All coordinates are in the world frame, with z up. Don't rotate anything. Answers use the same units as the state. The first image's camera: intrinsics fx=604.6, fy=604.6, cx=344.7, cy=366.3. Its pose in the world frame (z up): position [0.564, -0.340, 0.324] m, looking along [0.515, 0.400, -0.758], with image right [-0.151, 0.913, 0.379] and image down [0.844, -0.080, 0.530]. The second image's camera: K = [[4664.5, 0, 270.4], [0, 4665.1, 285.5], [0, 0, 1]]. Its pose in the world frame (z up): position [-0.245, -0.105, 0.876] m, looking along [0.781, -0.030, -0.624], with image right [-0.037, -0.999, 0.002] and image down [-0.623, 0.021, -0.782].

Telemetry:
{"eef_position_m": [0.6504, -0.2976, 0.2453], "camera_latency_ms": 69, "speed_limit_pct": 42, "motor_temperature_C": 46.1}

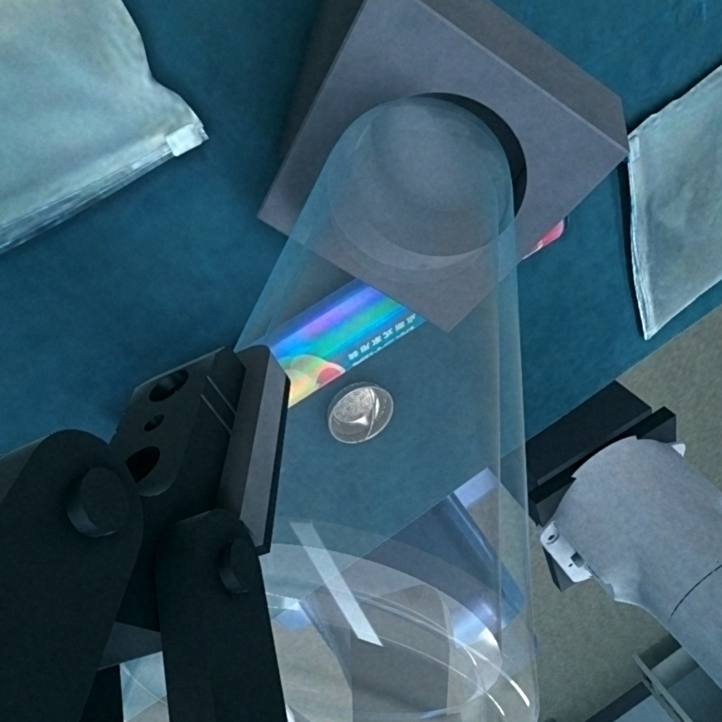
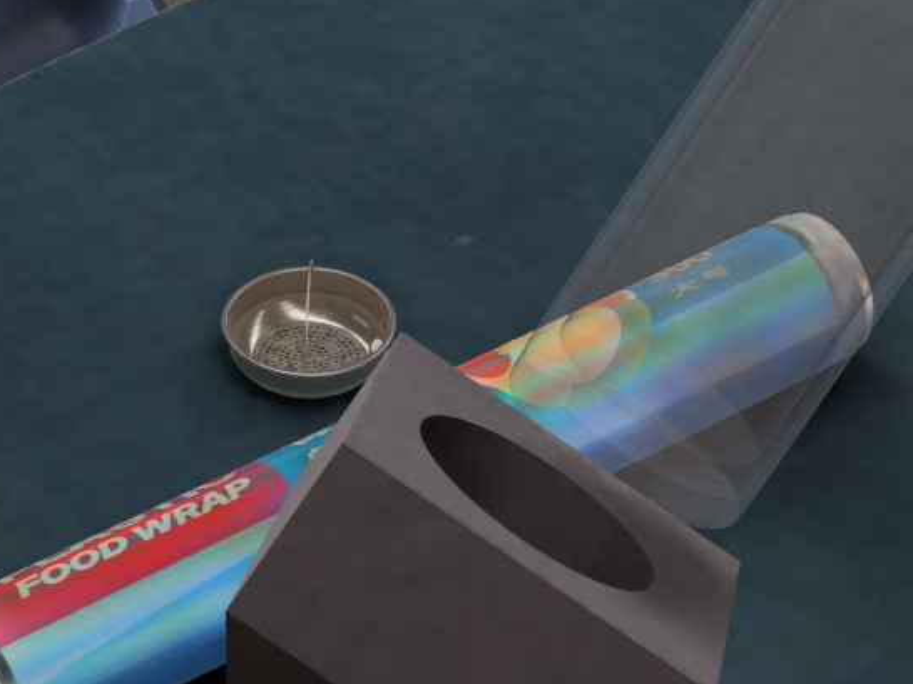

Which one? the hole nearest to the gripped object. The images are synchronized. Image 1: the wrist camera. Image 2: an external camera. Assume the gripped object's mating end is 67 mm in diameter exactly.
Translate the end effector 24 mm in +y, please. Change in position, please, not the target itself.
[0.0000, 0.0240, 0.0000]
